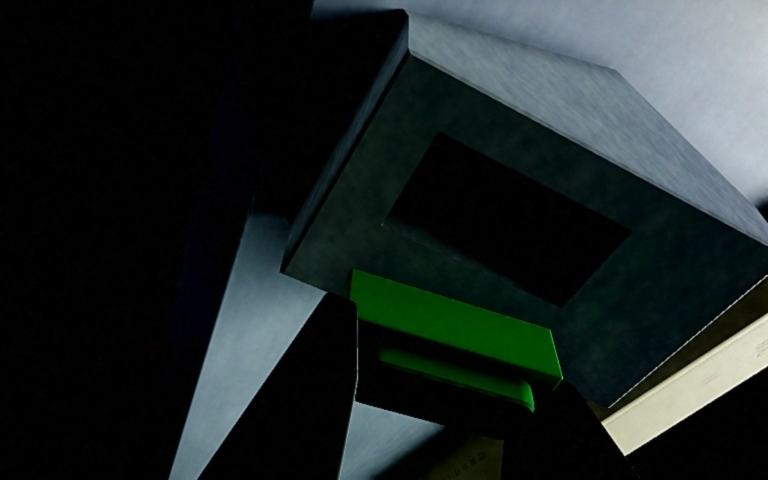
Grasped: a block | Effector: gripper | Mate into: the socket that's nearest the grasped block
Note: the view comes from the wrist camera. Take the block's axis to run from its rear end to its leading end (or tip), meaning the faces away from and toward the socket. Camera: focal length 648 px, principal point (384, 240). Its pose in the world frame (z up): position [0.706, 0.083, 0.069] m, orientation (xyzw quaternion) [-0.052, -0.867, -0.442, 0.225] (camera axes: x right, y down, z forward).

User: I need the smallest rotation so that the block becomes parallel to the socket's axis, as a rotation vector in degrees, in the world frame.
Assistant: [2, 0, -1]

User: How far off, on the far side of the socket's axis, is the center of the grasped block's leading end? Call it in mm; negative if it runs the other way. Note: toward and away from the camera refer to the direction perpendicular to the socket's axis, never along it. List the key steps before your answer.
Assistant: Leading end at (436, 329), socket at (506, 228)
Gap along the axis ≈ 13.5 mm
Pushed straight in, it lands at (434, 266)
Its miss has a component of 30.5 px further from the camera
Scale that way ≈ 5.23 px/mm
Offset = 30.5 / 5.23 = 5.8 mm
Final answer: 5.8

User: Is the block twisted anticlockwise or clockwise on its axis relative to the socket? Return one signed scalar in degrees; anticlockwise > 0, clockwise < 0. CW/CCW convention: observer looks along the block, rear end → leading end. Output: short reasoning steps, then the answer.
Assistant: Across its leading end, its midline runs from (335, 299) to (531, 357)
Matched to the socket, that would run from (341, 289) to (524, 365)
So it's rolled about 8° anticlockwise
Final answer: 8

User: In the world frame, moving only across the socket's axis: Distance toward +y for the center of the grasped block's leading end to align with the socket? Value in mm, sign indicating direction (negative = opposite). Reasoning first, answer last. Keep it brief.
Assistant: Move to the right ≈ 11.4 mm, along [-0.87, -0.28, 0.41]
Move further from the camera ≈ -5.8 mm, along [-0.12, 0.92, 0.36]
y: 11.4 × -0.28 + -5.8 × 0.92 = -8.5 mm
Final answer: -8.5

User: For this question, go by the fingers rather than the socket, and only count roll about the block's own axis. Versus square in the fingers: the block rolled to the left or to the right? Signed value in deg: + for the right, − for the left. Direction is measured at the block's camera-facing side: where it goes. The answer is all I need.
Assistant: -6

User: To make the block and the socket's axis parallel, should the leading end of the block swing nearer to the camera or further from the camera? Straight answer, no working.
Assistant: Further

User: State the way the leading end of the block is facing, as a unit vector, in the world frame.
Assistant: [-0.49, 0.23, -0.84]

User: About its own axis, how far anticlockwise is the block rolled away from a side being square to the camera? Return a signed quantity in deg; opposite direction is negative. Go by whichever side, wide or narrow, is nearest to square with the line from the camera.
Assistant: -24
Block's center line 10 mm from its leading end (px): (437, 387)
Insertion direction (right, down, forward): [0.03, -0.60, 0.80]
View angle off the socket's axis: 37 deg
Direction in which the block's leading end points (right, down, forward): [0.05, -0.63, 0.78]
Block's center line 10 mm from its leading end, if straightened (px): (438, 386)
